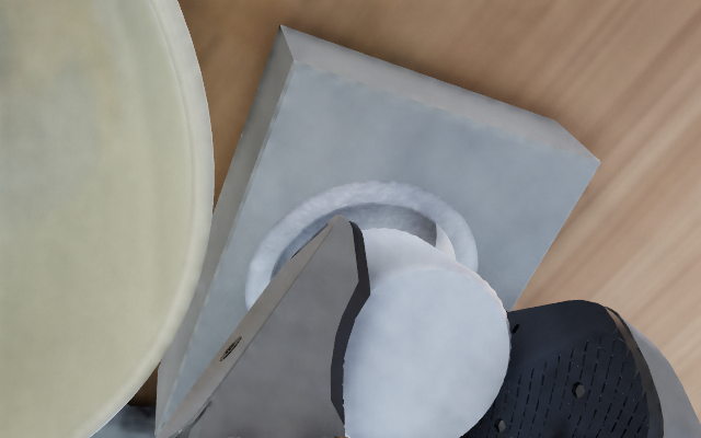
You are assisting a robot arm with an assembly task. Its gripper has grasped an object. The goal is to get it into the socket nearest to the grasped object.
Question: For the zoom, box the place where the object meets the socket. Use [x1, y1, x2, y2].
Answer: [170, 48, 560, 438]
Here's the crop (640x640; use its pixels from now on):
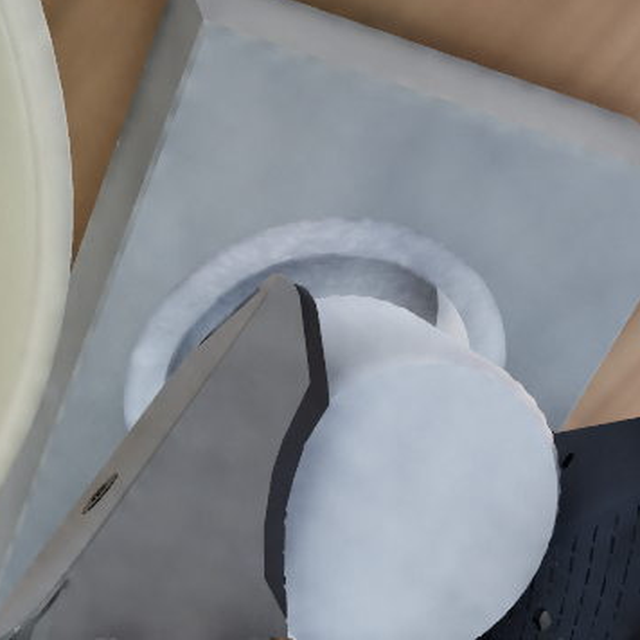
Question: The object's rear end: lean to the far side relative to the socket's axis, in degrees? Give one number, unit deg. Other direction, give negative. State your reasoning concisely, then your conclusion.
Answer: Leading end at [334, 439]
20 mm back along its center line: [397, 505]
If it were straight, that would be at [374, 555]
The difference has a component of 32.3 px to the near side
At about 6.61 px/mm, that's 32.3 / 6.61 = 4.9 mm
Its rear end leans asin(4.9 / 20) = 14° that way, so its leading end points to the far side
Answer: -14
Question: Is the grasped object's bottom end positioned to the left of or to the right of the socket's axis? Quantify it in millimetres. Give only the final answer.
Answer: 0.4 mm left
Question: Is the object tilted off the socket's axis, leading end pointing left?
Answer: yes
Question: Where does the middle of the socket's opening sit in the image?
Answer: [319, 389]
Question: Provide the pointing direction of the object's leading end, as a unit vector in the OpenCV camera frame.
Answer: [-0.31, -0.23, 0.92]
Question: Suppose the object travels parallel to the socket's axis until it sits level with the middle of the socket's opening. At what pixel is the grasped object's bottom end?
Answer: [318, 394]
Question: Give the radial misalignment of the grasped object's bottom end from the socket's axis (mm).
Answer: 0.8
